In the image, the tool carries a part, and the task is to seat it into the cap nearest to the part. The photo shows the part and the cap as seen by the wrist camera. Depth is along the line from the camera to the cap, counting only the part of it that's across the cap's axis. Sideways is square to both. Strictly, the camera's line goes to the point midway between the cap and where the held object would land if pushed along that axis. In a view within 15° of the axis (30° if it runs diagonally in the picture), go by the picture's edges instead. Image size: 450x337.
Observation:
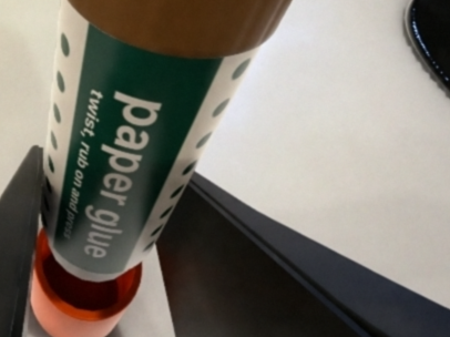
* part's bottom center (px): (93, 229)
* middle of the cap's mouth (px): (88, 255)
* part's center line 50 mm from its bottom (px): (133, 94)
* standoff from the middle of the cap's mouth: 10.8 mm
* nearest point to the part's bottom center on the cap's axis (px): (94, 238)
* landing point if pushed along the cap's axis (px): (87, 247)

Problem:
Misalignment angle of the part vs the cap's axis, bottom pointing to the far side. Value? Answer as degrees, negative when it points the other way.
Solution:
0

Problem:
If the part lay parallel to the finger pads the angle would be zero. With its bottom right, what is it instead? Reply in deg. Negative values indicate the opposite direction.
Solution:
0

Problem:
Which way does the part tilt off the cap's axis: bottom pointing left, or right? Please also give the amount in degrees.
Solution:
right, 1°

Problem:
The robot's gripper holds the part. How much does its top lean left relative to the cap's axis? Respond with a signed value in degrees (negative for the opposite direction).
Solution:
+1
